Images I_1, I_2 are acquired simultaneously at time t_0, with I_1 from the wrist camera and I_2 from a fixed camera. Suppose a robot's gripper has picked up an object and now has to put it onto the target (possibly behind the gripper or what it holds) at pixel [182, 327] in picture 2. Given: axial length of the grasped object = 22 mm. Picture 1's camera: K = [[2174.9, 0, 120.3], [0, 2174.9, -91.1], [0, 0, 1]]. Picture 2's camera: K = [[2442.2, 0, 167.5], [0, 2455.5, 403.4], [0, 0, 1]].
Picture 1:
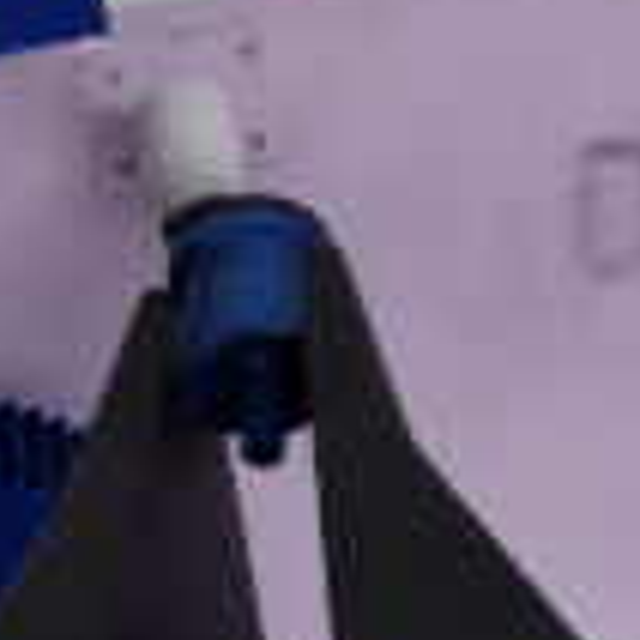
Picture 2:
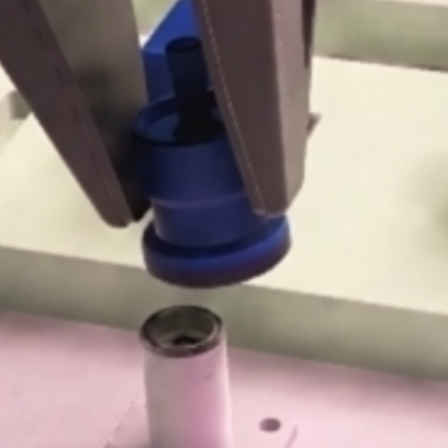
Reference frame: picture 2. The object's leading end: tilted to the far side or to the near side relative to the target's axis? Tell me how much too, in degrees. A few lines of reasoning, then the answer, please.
If it were straight, the object would be seen about 57° from end-on
It's seen about 65° from end-on
Its tail end leans 65 - 57 = 8° to the far side, so its leading end points to the near side
So: Near side, 8°

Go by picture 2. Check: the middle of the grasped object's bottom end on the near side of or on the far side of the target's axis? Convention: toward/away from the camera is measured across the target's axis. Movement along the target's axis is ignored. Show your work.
Picture 2: leading end at [218, 256], target at [182, 327]
Picture 1: leading end at [250, 252], target at [209, 230]
Let g be the gap along the axis, d the offset away from picture 2's camera, and s the offset to the right in picture 2
s ≈ 4.0 mm
In picture 2 it looks 6.6 mm out along the axis: 0.82 g + 0.57 d - 0.01 s = 6.6
In picture 1 it looks 2.6 mm out along the axis: 0.75 g - 0.62 d - 0.23 s = 2.6
Solving: g = 6.5 mm, d = 2.2 mm
So: Far side

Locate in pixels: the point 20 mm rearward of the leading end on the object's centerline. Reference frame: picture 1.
[261, 435]

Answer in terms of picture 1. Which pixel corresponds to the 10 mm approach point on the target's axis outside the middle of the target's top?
[229, 317]

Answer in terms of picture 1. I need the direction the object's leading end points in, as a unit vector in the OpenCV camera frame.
[0.01, -0.58, 0.82]

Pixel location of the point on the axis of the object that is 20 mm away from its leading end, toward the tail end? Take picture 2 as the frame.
[186, 62]

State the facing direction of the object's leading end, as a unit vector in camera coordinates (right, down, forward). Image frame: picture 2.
[0.16, 0.86, 0.48]

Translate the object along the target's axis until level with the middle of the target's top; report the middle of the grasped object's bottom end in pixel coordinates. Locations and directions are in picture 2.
[222, 312]

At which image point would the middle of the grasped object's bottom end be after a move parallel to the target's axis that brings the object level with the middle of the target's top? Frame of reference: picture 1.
[237, 197]
